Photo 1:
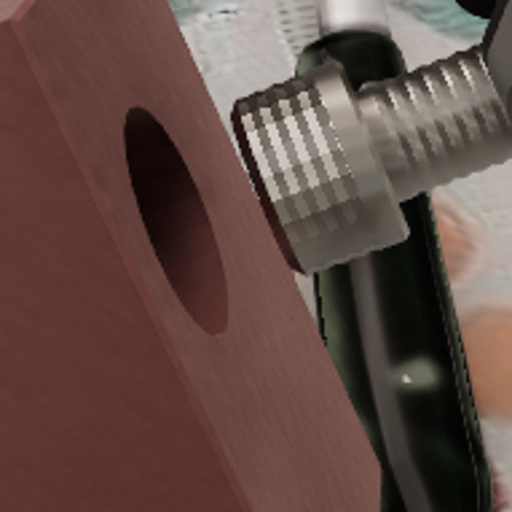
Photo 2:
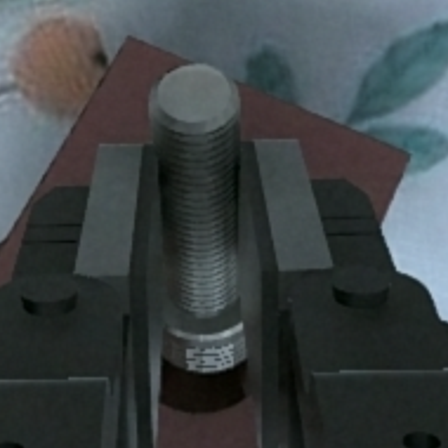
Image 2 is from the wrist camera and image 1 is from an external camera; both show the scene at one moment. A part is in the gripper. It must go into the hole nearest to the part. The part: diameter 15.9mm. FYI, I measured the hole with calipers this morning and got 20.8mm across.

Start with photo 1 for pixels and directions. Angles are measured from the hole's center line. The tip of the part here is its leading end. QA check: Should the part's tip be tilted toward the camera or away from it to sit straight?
The tip should be tilted 8° away from the camera.
